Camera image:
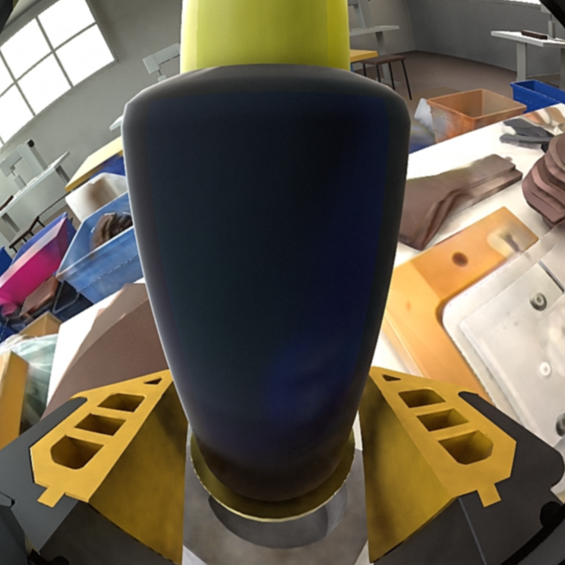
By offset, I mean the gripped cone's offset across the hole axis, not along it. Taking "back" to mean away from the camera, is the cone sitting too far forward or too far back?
too far back
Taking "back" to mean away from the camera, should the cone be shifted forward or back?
forward
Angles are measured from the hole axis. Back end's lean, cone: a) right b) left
b
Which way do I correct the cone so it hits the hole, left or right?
right
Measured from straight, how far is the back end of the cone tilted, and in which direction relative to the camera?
20°, toward the camera
